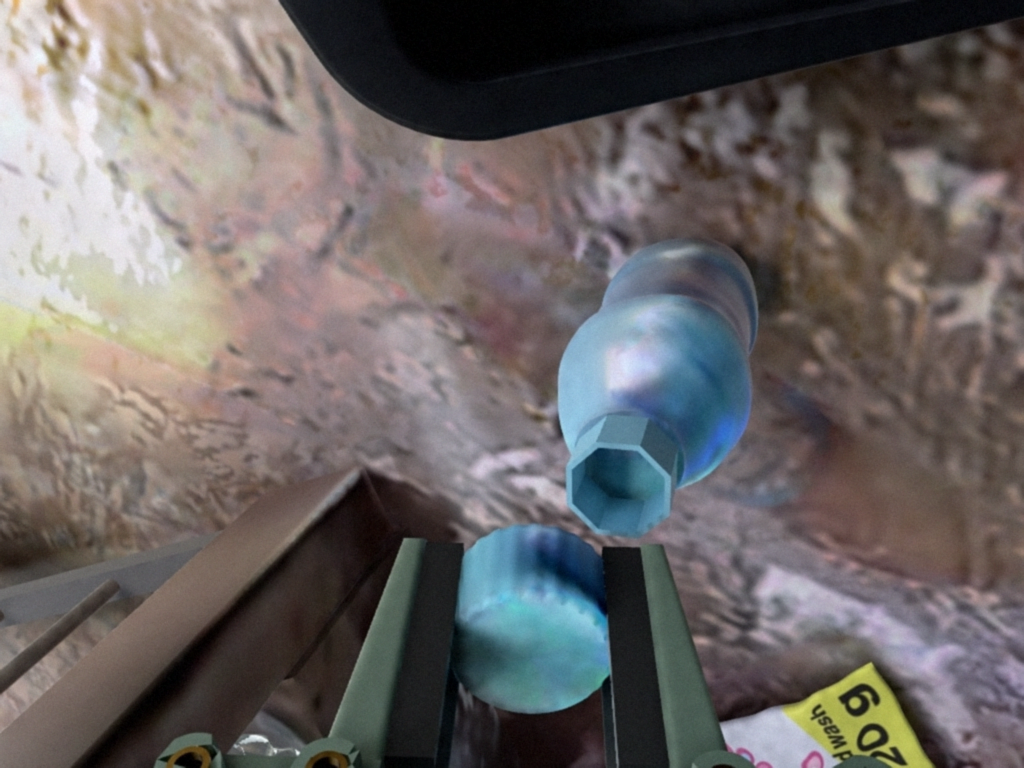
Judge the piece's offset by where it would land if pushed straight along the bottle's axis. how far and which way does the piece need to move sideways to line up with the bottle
9.8 mm right
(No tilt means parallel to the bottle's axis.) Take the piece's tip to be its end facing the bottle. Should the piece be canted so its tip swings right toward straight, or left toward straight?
Right
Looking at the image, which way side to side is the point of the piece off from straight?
Left
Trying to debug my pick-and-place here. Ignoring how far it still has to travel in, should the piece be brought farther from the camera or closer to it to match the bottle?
Closer
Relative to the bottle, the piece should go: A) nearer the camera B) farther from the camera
A
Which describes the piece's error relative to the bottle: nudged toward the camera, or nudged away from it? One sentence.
It's nudged away from the camera.
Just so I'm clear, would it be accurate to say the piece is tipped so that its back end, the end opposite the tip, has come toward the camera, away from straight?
No
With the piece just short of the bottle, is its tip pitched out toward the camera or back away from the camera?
Out toward the camera
